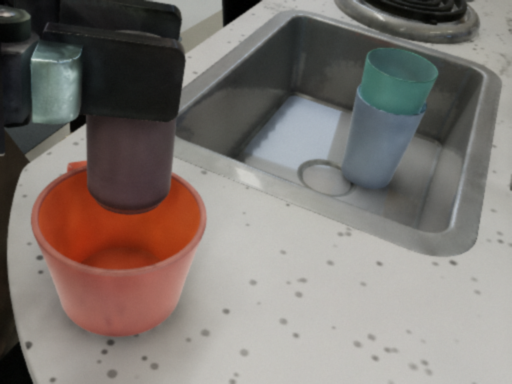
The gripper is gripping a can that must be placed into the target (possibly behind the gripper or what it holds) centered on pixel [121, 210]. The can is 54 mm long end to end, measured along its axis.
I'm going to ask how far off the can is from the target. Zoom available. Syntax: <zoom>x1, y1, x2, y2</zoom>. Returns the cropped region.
<zoom>0, 20, 300, 320</zoom>
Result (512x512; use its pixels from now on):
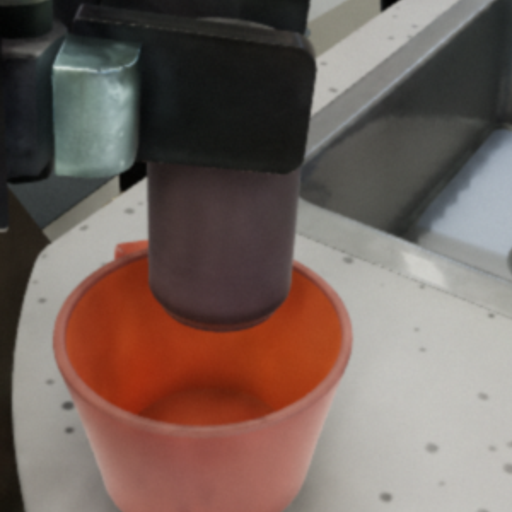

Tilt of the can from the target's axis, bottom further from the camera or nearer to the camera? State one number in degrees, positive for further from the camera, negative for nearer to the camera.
-3

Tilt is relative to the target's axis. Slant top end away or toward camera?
toward

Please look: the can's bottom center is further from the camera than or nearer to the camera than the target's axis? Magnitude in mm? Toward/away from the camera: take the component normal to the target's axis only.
further, 5 mm

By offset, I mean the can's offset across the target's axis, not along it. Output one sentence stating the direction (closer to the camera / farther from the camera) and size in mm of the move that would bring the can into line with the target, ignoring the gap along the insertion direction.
Move it 5 mm closer to the camera.

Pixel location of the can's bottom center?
(220, 296)

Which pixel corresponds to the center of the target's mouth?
(208, 325)

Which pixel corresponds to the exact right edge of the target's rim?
(341, 325)

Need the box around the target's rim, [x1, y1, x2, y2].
[65, 245, 342, 423]

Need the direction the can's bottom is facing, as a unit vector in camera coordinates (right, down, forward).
[-0.16, 0.80, 0.57]

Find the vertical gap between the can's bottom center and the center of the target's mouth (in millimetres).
3 mm

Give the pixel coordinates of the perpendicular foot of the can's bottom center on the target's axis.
(208, 312)

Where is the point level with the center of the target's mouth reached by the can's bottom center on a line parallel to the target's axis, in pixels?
(220, 308)

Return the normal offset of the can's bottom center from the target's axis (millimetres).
6 mm
